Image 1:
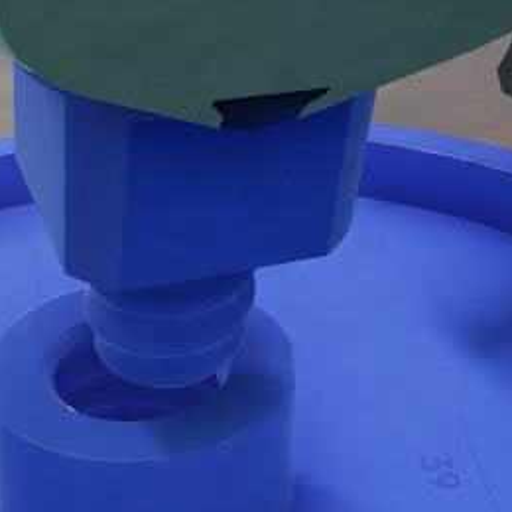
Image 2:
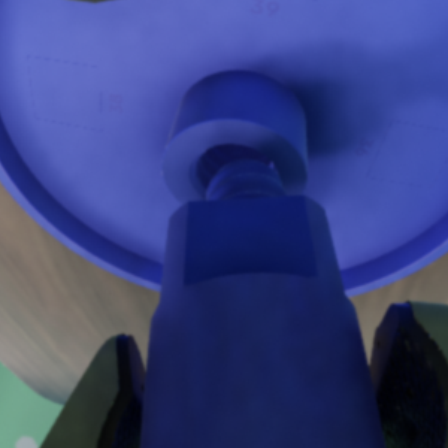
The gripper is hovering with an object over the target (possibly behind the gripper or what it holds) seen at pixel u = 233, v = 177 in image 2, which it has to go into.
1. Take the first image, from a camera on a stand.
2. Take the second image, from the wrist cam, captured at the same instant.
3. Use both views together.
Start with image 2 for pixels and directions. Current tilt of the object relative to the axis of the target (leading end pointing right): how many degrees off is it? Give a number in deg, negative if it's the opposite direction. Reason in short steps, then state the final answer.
Leading end at (245,181)
50 mm back along its center line: (254,337)
If it were straight, that would be at (227,343)
The difference has a component of 25.2 px right
At about 4.76 px/mm, that's 25.2 / 4.76 = 5.3 mm
Its tail end leans asin(5.3 / 50) = 6° that way, so its leading end points left
=> -6
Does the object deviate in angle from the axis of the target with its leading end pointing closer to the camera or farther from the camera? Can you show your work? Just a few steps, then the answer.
If it were straight, the object would be seen about 45° from end-on
It's seen about 41° from end-on
Its tail end leans 45 - 41 = 4° closer to the camera, so its leading end points farther from the camera
=> farther
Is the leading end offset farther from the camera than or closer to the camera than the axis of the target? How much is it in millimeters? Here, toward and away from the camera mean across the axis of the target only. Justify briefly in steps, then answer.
Image 2: leading end at (245,181), target at (233,177)
Image 1: leading end at (161,351), target at (138,362)
Let g be the gap along the axis, d the offset away from image 2's camera, and s the offset to the right in image 2
s ≈ 3.4 mm
In image 2 it looks 0.6 mm out along the axis: 0.7 g + 0.71 d - 0.01 s = 0.6
In image 1 it looks 3.2 mm across the axis (right is positive): -0.99 d + 0.12 s = 3.2
Solving: g = 3.8 mm, d = -2.8 mm
=> 2.8 mm closer
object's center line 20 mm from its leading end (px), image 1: (170,230)
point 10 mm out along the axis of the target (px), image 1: (134,302)
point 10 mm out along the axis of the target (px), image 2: (230,202)
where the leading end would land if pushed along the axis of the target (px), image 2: (246,171)
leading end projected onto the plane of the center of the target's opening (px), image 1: (162,373)
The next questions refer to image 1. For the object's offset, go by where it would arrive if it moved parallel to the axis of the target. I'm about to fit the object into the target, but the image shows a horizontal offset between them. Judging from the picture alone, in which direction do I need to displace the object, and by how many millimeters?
Left, 3.2 mm.
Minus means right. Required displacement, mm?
3.2 mm
